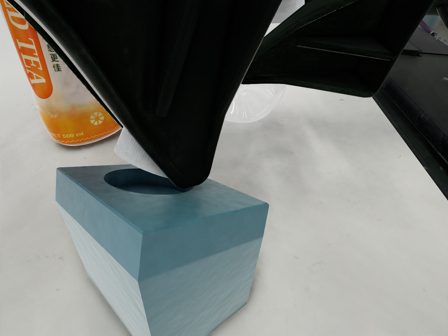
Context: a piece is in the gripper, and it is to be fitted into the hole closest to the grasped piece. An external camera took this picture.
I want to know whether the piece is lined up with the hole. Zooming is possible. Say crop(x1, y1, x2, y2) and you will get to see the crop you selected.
crop(100, 100, 260, 260)
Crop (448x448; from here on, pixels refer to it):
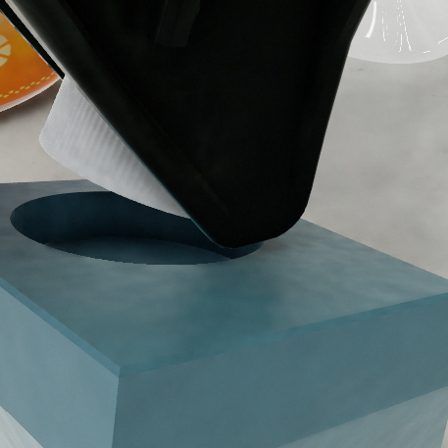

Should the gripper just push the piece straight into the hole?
No. Tilt the piece's back end 16° to the left, pivoting on its leading end. Then guide it straight in.

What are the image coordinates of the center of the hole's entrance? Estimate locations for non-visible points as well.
(142, 223)

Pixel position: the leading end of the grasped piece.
(146, 176)

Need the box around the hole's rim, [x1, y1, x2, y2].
[10, 191, 264, 264]

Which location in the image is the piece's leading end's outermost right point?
(245, 214)

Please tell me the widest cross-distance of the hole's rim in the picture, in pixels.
255 px

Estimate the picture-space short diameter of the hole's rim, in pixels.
70 px

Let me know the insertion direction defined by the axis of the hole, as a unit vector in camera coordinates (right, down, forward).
[-0.15, 0.97, 0.21]

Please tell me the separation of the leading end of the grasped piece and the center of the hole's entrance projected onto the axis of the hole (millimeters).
6.6 mm

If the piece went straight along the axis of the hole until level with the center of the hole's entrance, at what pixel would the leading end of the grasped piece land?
(141, 221)

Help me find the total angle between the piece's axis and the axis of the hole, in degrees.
16°
